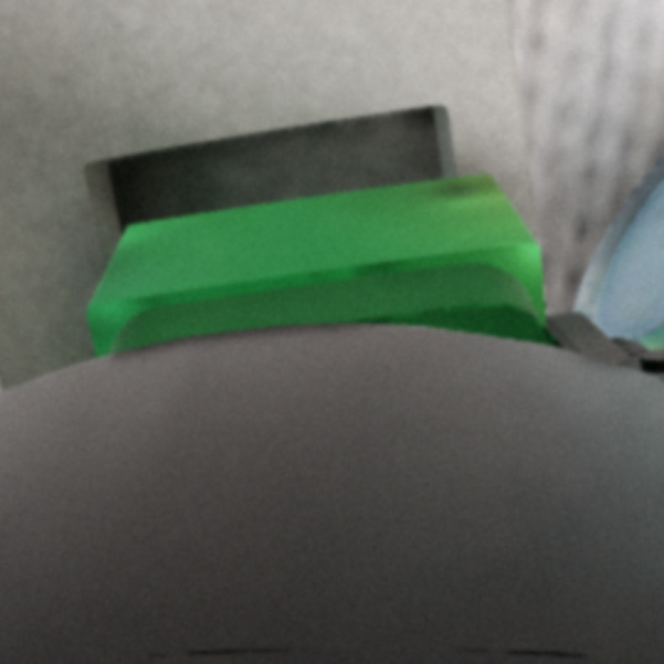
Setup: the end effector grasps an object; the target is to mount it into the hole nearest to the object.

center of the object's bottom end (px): [333, 368]
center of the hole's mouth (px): [293, 309]

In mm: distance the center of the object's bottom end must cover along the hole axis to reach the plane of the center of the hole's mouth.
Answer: Unclear when looking along the axis: probably 0 to 18 mm. A look from the side would settle it.
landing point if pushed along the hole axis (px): [332, 361]

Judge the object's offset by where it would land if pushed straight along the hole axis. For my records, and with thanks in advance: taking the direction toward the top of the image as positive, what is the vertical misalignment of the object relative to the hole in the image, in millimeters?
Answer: -9.5 mm

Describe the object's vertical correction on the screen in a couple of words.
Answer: Move it up

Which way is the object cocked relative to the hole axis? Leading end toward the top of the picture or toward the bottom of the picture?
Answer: up

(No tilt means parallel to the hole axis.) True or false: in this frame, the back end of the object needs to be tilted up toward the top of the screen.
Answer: True
